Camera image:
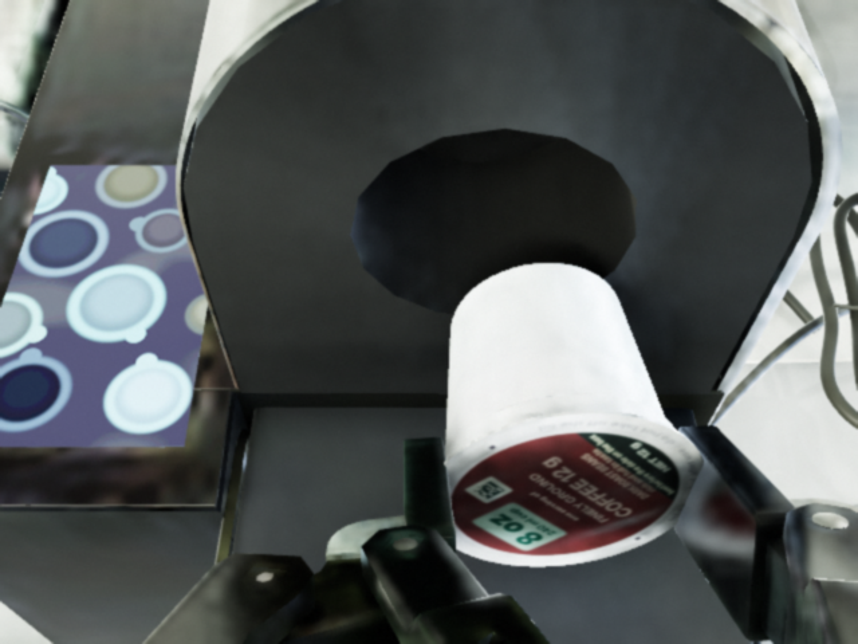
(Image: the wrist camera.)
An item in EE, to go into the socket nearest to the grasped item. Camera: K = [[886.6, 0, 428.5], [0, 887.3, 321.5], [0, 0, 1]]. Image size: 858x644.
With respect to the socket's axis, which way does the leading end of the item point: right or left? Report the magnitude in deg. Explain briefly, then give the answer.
Leading end at (534,318)
30 mm back along its center line: (552,431)
If it were straight, that would be at (545,444)
The difference has a component of 7.9 px right
At about 5.18 px/mm, that's 7.9 / 5.18 = 1.5 mm
Its tail end leans asin(1.5 / 30) = 3° that way, so its leading end points left
=> Left, 3°
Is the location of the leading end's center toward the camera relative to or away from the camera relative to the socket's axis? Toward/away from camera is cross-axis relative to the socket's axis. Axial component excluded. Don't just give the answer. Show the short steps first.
Leading end at (534,318), socket at (493,234)
Gap along the axis ≈ 4.3 mm
Pushed straight in, it lands at (532,302)
Its miss has a component of 70.8 px away from the camera
Scale that way ≈ 2.94 px/mm
Offset = 70.8 / 2.94 = 24.1 mm
=> Away
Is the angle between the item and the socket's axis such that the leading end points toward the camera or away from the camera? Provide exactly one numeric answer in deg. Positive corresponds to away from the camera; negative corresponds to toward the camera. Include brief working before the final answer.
If it were straight, the item would be seen about 56° from end-on
It's seen about 47° from end-on
Its tail end leans 56 - 47 = 9° toward the camera, so its leading end points away from the camera
=> 9
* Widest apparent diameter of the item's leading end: 166 px
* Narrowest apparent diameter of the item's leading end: 110 px
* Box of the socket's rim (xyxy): [352, 129, 636, 315]
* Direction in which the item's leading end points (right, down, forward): [-0.04, -0.73, 0.68]
